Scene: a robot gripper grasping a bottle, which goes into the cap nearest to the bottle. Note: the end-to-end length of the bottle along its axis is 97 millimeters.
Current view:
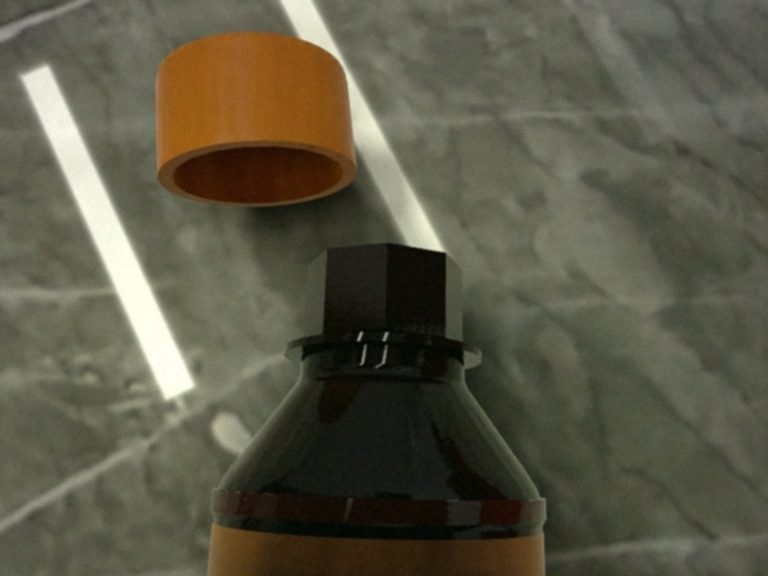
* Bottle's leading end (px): [385, 266]
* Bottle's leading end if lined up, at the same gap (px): [265, 270]
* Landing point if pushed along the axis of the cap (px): [377, 178]
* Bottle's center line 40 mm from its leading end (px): [376, 553]
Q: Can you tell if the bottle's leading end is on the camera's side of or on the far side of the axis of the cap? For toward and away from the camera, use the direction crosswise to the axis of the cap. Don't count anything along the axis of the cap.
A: Far side
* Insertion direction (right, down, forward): [-0.09, -0.98, 0.16]
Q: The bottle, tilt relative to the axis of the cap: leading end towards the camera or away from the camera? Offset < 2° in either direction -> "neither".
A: Away
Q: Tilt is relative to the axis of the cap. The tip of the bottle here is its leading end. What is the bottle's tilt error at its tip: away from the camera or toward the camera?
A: The tip is off by 6° away from the camera.
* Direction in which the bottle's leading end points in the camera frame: [0.03, -0.96, 0.27]
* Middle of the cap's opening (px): [260, 178]
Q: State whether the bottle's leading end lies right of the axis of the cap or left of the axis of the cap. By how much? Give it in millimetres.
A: Right, 17.3 mm
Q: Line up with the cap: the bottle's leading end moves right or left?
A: Left
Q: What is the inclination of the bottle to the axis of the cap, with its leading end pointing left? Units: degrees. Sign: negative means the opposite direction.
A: -7
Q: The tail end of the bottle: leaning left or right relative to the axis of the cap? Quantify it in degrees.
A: Left, 7°
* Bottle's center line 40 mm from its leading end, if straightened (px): [411, 545]
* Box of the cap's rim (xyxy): [171, 146, 342, 203]
